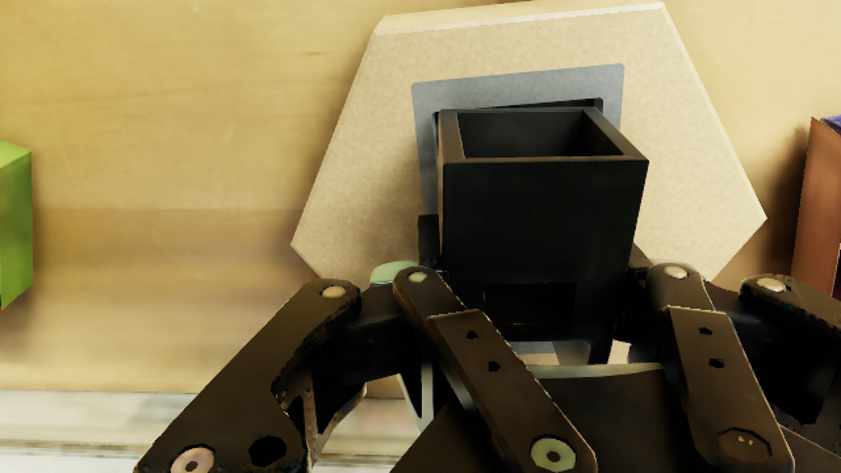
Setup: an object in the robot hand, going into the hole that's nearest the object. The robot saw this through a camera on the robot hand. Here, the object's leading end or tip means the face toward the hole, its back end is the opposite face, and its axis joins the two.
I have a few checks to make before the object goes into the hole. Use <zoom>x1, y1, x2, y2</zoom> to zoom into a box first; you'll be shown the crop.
<zoom>340, 0, 750, 410</zoom>
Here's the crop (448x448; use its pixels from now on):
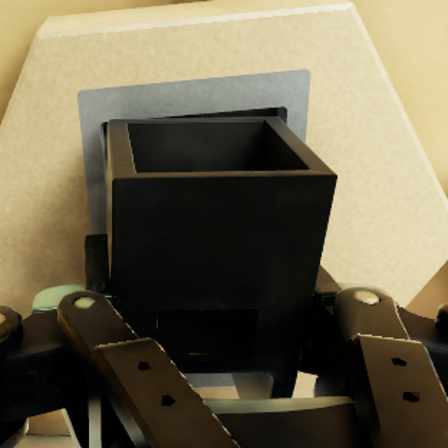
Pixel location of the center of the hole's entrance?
(194, 255)
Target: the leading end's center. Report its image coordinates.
(183, 254)
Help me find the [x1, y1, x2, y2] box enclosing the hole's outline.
[99, 106, 287, 369]
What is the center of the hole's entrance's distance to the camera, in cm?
18.3 cm
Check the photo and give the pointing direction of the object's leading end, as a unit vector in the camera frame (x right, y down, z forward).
[-0.01, -0.48, 0.88]
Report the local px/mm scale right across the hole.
3.4
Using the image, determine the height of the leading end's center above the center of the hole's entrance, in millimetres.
3.2 mm
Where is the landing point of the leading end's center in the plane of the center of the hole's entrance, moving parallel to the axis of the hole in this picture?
(182, 249)
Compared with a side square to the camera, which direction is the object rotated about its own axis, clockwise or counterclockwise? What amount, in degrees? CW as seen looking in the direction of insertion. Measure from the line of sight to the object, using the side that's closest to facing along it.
Clockwise, 18.3 degrees
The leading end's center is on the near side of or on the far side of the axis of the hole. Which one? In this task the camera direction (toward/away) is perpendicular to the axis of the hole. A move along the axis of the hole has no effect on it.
Near side
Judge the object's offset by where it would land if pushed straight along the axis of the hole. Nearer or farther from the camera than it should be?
nearer
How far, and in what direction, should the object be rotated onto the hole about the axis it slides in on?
5.3 degrees counterclockwise
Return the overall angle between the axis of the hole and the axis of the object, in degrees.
4.1 degrees
